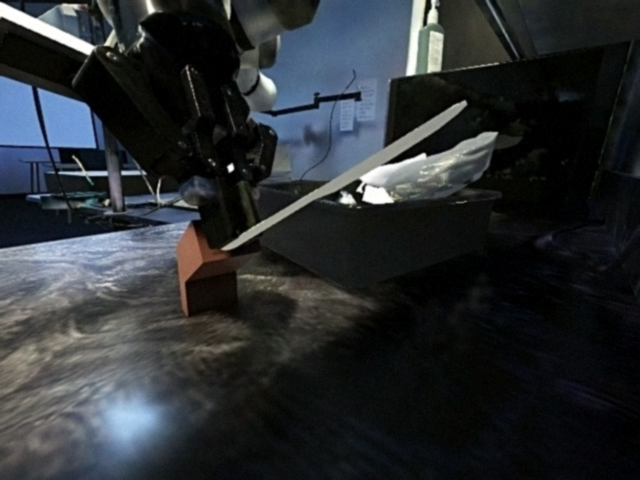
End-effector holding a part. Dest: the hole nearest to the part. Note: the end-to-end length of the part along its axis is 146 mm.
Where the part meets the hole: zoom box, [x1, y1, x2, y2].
[180, 200, 280, 300]
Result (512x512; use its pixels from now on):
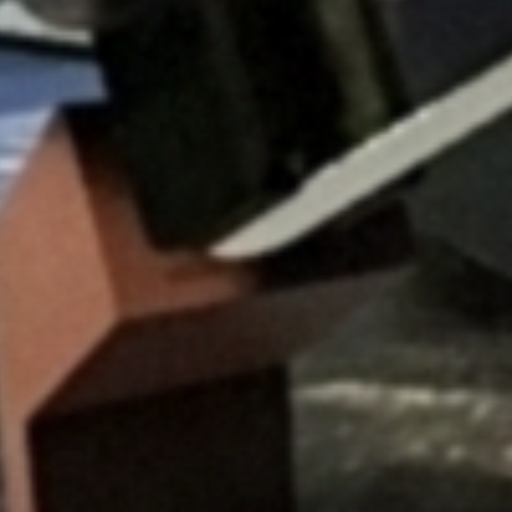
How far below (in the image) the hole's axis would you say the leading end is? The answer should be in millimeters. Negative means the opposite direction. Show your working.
Leading end at (227, 251), hole at (217, 266)
Gap along the axis ≈ 5.8 mm
Pushed straight in, it lands at (213, 265)
Its miss has a component of 0.2 px up in the image
Scale that way ≈ 7.69 px/mm
Offset = 0.2 / 7.69 = 0.0 mm
=> 0.0
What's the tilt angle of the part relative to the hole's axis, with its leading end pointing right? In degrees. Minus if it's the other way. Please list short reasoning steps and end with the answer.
Leading end at (227, 251)
30 mm back along its center line: (404, 147)
If it were straight, that would be at (313, 165)
The difference has a component of 96.7 px right
At about 9.08 px/mm, that's 96.7 / 9.08 = 10.6 mm
Its rear end leans asin(10.6 / 30) = 21° that way, so its leading end points left
=> -21
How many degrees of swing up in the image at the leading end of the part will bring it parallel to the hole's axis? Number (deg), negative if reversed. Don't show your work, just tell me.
11
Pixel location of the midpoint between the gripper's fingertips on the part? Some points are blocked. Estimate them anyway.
(295, 216)
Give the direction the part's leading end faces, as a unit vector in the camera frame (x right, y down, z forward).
[-0.80, 0.40, 0.45]
